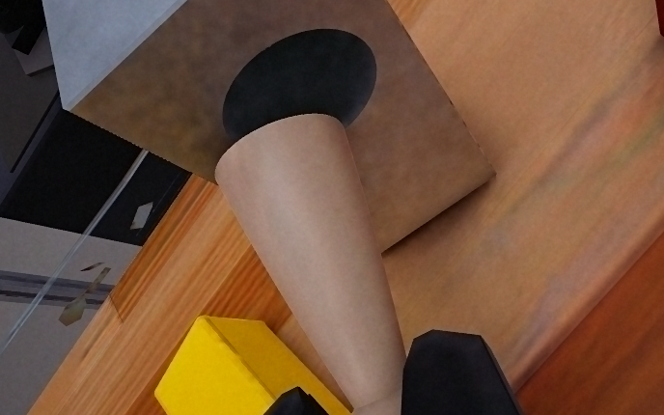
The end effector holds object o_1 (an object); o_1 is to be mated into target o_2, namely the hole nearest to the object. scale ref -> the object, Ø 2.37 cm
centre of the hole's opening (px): (302, 100)
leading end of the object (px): (280, 155)
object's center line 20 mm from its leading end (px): (325, 260)
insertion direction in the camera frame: [-0.38, -0.75, 0.55]
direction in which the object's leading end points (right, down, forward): [-0.37, -0.85, 0.38]
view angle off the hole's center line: 49 degrees
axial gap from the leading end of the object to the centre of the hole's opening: 4.0 mm
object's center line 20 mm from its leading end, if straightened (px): (327, 249)
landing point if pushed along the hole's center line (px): (272, 139)

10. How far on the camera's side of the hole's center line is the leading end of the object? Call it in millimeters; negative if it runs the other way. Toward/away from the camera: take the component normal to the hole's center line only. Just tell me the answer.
-5.5

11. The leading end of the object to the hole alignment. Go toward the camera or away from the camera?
toward

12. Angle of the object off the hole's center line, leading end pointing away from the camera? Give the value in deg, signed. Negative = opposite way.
-11

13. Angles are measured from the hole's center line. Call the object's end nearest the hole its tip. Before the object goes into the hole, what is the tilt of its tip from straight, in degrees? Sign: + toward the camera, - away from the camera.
+11°
